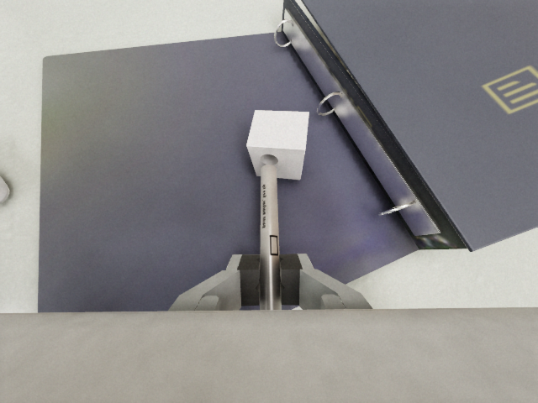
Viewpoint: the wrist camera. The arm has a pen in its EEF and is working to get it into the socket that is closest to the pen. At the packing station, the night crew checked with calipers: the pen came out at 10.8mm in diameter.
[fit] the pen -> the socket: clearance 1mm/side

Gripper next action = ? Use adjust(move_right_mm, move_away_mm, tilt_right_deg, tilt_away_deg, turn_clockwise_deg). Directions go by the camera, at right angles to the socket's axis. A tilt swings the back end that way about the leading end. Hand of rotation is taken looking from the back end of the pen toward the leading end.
adjust(-0.7, -2.1, -9, 7, 0)

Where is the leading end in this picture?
(268, 168)

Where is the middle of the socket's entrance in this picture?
(269, 159)

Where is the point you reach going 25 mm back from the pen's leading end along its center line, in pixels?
(269, 200)

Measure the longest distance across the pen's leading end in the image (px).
15

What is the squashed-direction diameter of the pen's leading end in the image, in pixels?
9

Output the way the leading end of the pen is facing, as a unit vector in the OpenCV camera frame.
[-0.01, -0.90, 0.44]

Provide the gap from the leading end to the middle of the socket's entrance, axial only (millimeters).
5.5

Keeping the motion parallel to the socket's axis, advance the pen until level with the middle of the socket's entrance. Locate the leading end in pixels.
(269, 161)

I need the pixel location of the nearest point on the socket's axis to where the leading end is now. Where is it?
(268, 166)
